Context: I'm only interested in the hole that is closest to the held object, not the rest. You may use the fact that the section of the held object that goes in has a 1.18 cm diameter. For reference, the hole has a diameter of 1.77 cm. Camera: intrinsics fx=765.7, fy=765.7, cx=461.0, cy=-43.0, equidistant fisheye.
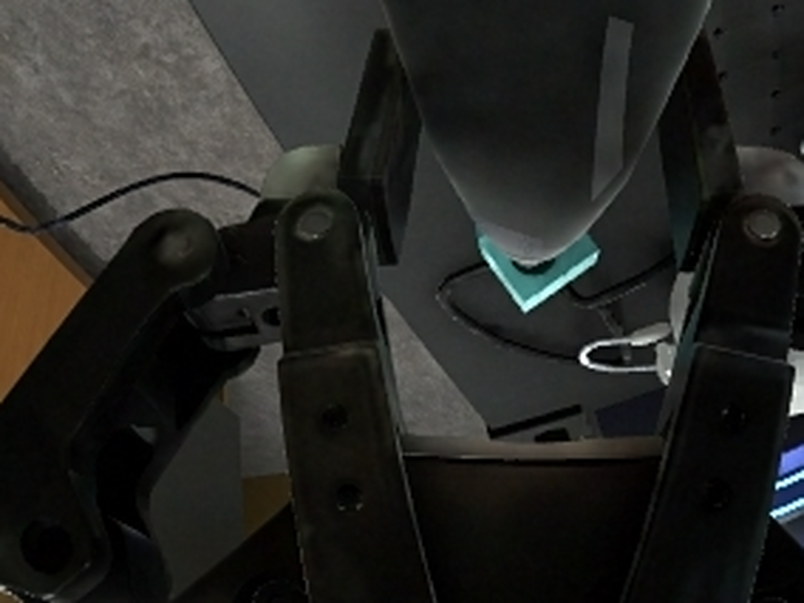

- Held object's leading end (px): (528, 254)
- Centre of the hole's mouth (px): (533, 252)
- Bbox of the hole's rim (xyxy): [509, 230, 556, 275]
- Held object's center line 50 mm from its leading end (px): (530, 218)
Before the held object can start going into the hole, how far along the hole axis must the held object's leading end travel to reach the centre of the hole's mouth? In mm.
Hard to tell when looking along the axis: roughly 0 to 26 mm. A look from the side would help.
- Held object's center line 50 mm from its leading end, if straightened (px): (528, 221)
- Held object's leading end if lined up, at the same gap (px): (533, 247)
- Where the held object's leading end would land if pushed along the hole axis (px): (528, 259)
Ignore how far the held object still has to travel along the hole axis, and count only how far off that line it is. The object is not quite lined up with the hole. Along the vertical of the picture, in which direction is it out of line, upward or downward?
Downward
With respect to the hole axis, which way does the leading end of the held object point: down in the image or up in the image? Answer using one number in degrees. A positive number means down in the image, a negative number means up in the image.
+1
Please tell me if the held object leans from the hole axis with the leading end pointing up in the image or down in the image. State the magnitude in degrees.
Down, 1°
